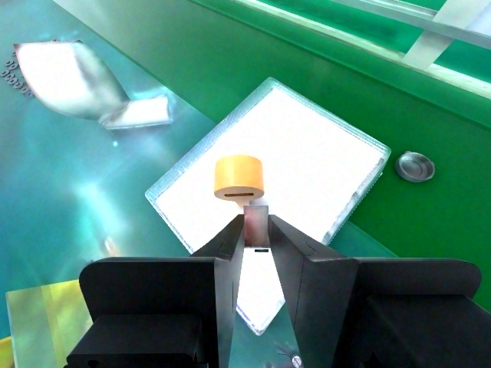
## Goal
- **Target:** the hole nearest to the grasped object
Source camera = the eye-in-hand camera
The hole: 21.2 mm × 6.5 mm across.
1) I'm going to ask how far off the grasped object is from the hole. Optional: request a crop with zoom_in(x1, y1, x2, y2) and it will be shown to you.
zoom_in(200, 180, 300, 280)
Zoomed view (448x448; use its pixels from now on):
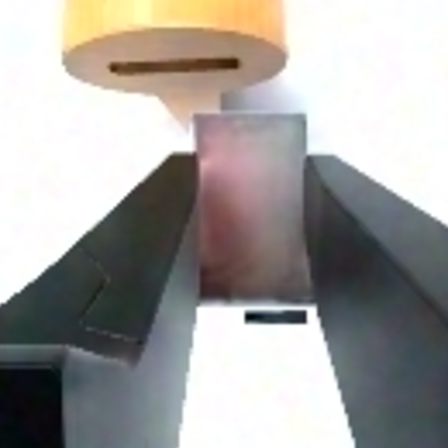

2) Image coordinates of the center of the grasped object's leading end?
(247, 113)

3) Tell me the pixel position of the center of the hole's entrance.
(175, 66)

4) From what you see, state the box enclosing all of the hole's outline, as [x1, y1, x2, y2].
[108, 57, 242, 75]

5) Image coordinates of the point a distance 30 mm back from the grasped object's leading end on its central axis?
(252, 318)

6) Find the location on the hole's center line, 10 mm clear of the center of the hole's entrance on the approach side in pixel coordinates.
(176, 128)

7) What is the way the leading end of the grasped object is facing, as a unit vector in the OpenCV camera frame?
[0.00, -0.91, 0.41]

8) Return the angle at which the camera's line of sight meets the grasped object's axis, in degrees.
73.4°

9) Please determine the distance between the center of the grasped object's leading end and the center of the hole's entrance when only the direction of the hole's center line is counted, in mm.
7 mm

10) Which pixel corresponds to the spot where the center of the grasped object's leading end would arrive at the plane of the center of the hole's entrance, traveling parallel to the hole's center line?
(245, 69)

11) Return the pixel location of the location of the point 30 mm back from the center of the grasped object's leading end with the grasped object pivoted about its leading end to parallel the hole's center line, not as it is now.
(256, 318)

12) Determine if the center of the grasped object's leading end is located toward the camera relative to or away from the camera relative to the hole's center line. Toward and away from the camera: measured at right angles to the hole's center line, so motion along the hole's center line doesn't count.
Away

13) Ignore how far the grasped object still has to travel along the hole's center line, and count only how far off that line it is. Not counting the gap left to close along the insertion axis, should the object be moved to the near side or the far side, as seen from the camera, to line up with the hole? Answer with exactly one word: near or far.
near

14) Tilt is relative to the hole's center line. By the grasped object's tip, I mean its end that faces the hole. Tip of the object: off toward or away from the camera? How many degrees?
Away, 2.8°

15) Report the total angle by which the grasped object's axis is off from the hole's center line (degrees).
3.1°
